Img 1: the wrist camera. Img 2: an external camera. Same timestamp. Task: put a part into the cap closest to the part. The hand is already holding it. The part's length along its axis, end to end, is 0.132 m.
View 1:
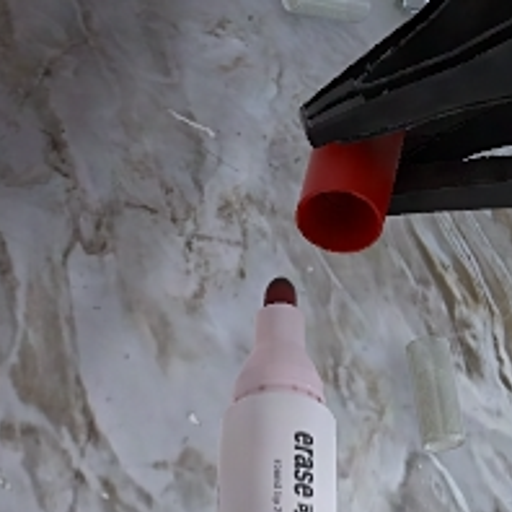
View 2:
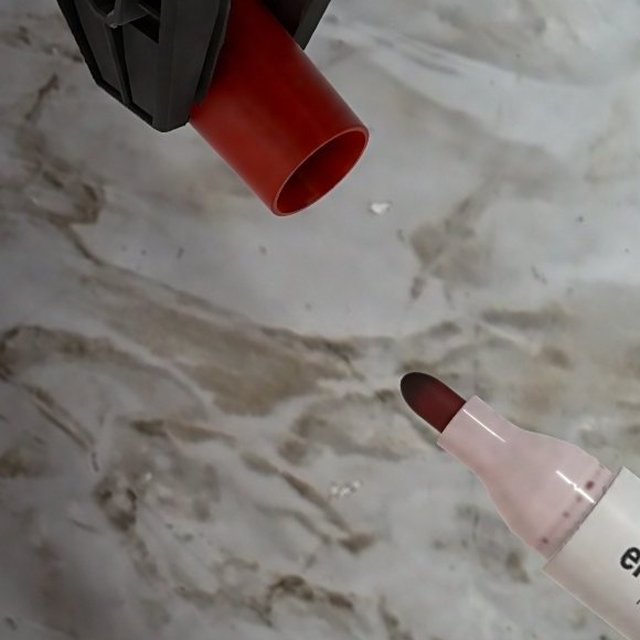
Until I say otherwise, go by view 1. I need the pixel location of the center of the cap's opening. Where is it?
(338, 221)
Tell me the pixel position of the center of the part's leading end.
(281, 278)
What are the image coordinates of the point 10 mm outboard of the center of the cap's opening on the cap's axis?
(330, 256)
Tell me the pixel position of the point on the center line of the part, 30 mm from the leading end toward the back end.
(277, 445)
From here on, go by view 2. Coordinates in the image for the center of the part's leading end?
(402, 377)
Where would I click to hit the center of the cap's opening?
(321, 172)
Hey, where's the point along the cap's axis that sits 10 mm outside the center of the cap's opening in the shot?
(374, 233)
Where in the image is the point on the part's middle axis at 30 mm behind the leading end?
(604, 536)
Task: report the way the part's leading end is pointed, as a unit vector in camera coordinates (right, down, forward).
[-0.78, -0.62, 0.03]
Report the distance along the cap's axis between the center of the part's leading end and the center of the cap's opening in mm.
26 mm
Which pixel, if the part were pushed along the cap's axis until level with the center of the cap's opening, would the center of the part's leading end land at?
(258, 210)
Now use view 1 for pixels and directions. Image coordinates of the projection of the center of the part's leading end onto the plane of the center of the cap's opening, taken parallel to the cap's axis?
(308, 182)
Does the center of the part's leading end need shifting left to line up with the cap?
no
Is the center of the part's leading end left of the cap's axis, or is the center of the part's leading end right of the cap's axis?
left
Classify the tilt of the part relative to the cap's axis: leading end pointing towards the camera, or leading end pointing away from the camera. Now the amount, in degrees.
towards, 4 degrees
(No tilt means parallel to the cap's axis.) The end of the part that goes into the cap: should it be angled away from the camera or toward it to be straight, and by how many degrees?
Away from the camera, 4°
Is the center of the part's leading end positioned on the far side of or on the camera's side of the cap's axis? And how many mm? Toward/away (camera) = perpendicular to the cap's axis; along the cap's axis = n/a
camera's side, 7 mm
